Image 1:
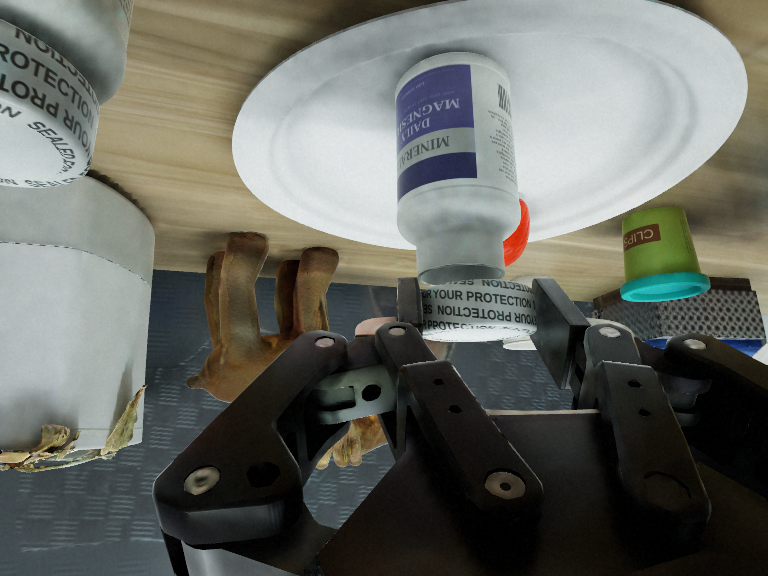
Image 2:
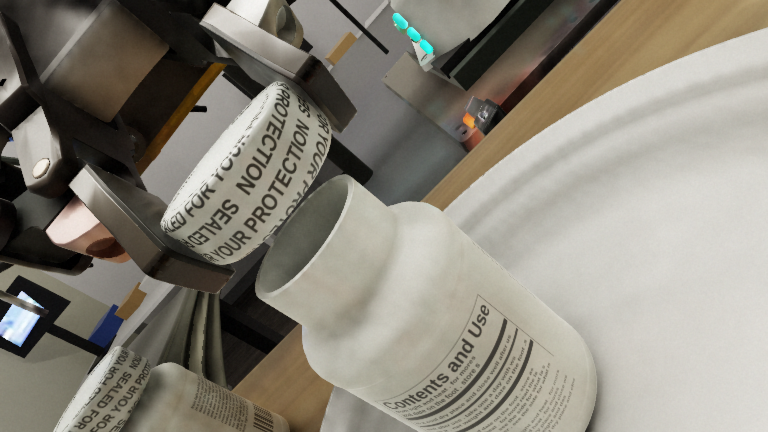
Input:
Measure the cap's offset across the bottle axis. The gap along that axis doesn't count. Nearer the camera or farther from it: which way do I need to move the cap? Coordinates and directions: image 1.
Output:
Farther from it.

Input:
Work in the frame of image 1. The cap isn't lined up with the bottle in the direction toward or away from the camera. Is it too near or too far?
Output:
Too near

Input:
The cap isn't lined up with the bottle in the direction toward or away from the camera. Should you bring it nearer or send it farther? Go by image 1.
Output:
Farther

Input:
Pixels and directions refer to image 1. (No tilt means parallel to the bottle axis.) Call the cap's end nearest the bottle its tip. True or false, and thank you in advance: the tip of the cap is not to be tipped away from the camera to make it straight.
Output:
False

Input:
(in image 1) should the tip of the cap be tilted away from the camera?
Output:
yes

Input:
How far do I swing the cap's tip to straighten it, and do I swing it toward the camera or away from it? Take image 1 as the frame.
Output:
1.6°, away from the camera

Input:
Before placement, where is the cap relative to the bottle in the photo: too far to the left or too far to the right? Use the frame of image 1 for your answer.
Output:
It's too far to the right.
